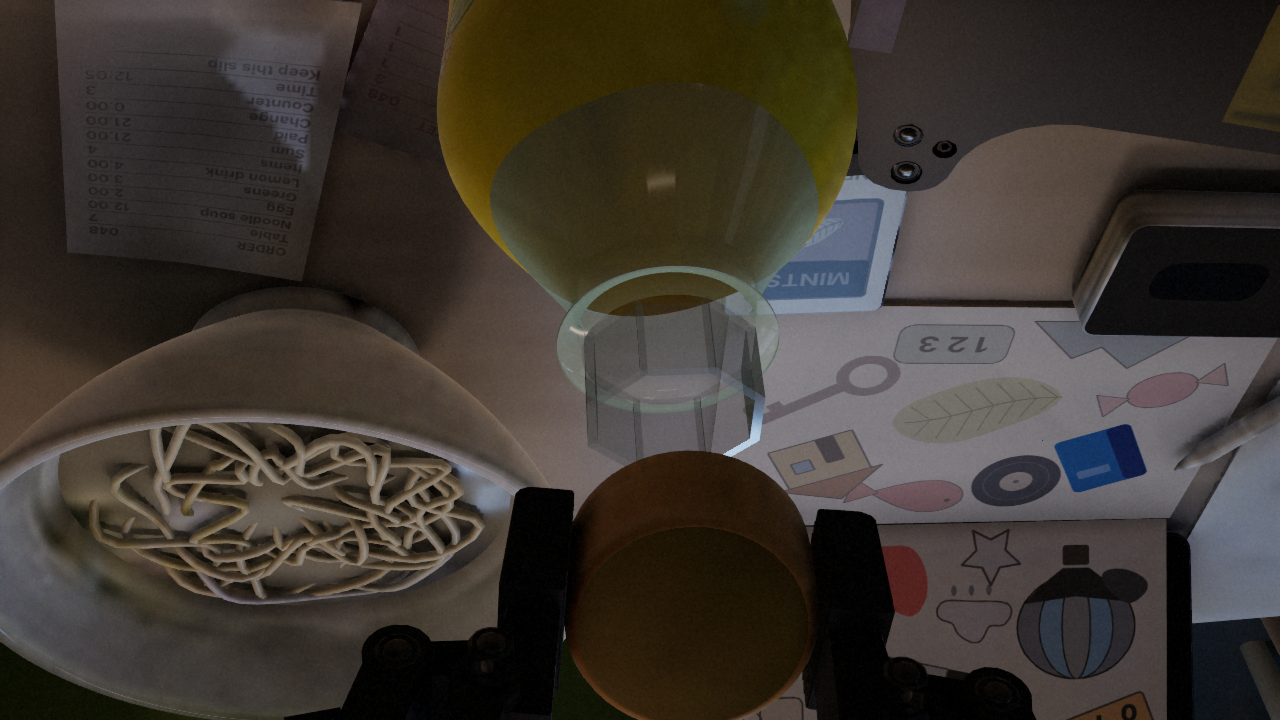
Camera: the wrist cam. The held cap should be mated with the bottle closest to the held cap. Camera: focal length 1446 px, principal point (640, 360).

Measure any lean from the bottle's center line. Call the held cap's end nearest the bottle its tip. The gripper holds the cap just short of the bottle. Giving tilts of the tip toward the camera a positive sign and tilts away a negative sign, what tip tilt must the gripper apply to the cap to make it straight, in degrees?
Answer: +29°

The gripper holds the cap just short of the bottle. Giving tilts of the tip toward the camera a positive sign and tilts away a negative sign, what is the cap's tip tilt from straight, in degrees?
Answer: -29°
